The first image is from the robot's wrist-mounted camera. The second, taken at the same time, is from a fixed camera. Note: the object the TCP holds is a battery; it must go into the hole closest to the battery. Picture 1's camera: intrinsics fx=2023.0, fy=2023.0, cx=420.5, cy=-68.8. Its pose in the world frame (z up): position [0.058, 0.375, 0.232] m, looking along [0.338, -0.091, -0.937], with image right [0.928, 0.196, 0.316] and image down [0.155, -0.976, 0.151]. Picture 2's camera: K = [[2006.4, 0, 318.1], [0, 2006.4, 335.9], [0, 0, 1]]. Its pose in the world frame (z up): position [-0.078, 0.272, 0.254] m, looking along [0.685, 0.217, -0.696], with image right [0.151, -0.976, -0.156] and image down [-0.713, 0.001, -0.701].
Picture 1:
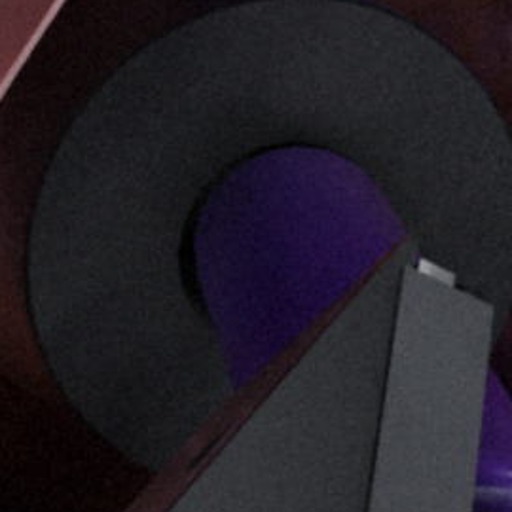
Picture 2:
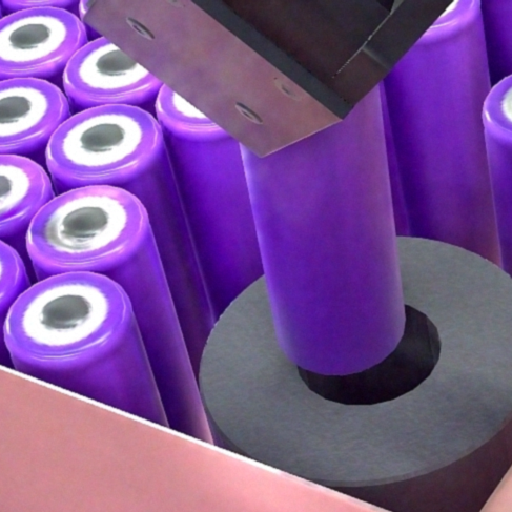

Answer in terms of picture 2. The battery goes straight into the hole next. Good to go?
Not yet. Swing the battery's back end 2 degrees left and 6 degrees farther from the camera, pivoting on its leading end. Move the battery 3 mm right. Then slide it straight in.
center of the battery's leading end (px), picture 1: (292, 238)
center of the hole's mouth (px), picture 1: (286, 249)
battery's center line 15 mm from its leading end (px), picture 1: (320, 300)
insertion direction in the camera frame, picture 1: [-0.32, -0.15, 0.94]
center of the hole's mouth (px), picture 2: (368, 351)
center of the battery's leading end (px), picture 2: (340, 328)
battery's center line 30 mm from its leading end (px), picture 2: (317, 178)
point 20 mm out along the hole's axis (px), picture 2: (347, 247)
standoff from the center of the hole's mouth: 6 mm
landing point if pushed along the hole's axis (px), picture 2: (347, 360)
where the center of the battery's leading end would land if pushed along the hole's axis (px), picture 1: (274, 218)
